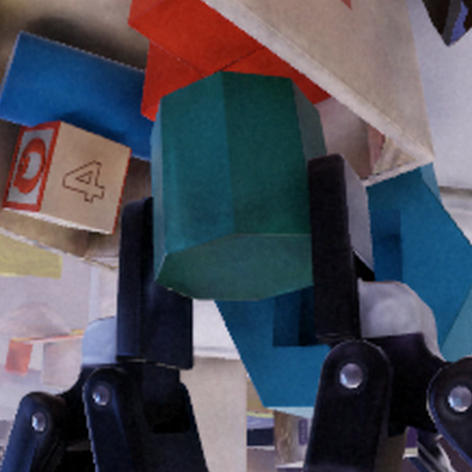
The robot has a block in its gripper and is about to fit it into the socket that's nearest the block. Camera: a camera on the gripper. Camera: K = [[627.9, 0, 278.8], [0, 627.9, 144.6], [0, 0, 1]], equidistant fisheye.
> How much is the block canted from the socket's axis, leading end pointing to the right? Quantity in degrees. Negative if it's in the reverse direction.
2

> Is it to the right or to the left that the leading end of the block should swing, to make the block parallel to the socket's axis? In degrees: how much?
Left, 2°

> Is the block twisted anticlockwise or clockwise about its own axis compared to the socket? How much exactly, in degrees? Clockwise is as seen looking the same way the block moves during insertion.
Anticlockwise, 10°

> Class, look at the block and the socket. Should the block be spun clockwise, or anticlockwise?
clockwise

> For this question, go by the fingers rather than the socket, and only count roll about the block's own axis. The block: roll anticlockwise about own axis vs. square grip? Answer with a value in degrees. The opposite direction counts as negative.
6

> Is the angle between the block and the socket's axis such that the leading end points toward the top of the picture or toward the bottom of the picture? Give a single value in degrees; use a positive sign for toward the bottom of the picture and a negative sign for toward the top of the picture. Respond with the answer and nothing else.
-2

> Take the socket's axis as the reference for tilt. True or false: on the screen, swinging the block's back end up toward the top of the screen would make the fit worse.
False

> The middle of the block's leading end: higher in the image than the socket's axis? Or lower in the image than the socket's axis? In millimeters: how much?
0 mm

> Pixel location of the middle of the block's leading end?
(279, 220)

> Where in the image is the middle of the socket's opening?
(336, 278)

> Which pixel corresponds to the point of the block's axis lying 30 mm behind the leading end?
(216, 174)

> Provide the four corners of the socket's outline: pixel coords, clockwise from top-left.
(278, 224), (400, 207), (403, 339), (272, 347)

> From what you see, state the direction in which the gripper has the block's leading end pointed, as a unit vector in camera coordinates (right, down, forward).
[0.45, 0.43, 0.78]

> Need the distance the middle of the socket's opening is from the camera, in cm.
20.4 cm

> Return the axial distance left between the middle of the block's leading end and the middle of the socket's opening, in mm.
50 mm

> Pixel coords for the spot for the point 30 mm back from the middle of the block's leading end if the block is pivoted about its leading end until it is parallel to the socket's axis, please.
(222, 169)

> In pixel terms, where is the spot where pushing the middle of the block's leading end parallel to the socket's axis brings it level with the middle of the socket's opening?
(343, 277)

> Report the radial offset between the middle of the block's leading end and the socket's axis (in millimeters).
2 mm
